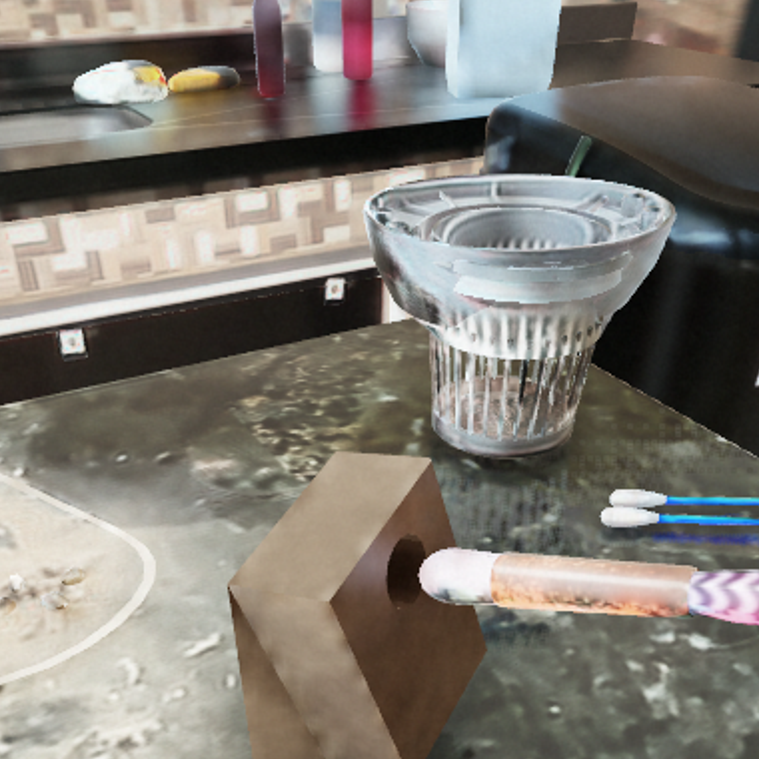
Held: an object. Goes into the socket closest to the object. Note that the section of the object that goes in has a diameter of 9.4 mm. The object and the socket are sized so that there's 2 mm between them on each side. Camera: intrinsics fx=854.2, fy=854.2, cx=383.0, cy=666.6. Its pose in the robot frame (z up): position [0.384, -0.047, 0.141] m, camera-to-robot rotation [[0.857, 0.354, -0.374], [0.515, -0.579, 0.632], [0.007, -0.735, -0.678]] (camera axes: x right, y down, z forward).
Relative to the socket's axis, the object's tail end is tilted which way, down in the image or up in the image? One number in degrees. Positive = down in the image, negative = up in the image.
-3.8
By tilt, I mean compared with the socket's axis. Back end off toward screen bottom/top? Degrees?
Toward screen top, 3.8°
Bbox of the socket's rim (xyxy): [386, 533, 426, 609]
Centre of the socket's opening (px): (407, 571)
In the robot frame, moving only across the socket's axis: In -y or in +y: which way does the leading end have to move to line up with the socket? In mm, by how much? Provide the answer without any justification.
-y, 0.3 mm
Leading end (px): (421, 574)
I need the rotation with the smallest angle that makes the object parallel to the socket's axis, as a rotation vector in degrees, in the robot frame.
[0, 4, -1]
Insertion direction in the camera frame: [-0.84, -0.18, 0.51]
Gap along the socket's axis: 2.9 mm
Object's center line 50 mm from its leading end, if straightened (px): (717, 618)
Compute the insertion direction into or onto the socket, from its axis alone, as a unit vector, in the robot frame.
[-0.98, 0.00, -0.22]
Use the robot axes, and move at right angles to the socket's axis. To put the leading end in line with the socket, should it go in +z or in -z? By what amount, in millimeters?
+z, 0.2 mm
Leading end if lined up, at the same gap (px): (420, 574)
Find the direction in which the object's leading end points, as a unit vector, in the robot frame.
[-0.96, -0.01, -0.29]
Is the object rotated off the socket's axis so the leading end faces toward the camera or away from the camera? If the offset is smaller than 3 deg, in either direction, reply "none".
none
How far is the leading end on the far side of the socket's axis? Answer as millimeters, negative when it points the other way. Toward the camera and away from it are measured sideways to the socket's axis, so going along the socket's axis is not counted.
0.4
